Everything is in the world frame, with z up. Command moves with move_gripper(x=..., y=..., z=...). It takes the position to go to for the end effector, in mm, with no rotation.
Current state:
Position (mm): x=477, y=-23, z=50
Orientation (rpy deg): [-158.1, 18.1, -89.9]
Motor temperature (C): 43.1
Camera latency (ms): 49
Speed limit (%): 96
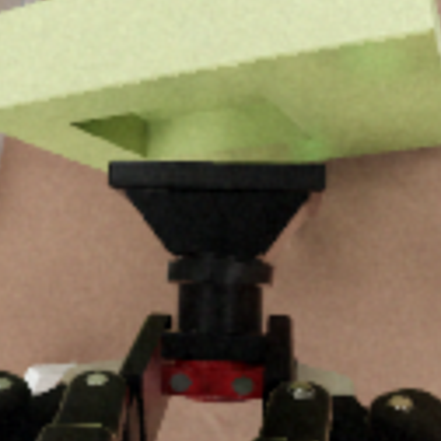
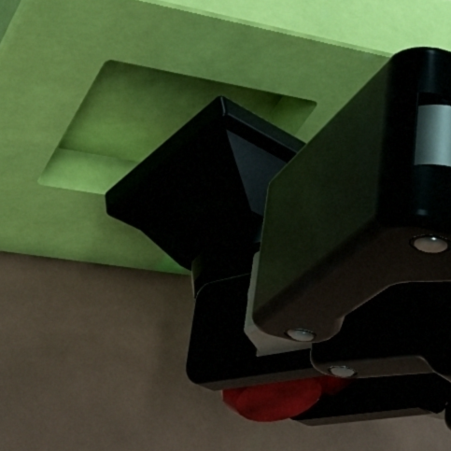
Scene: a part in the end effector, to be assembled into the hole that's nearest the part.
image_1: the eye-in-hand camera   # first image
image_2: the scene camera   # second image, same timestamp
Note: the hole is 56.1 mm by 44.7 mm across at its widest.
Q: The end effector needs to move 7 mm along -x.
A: move_gripper(x=470, y=-23, z=50)

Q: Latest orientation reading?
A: [-158.1, 18.1, -89.9]
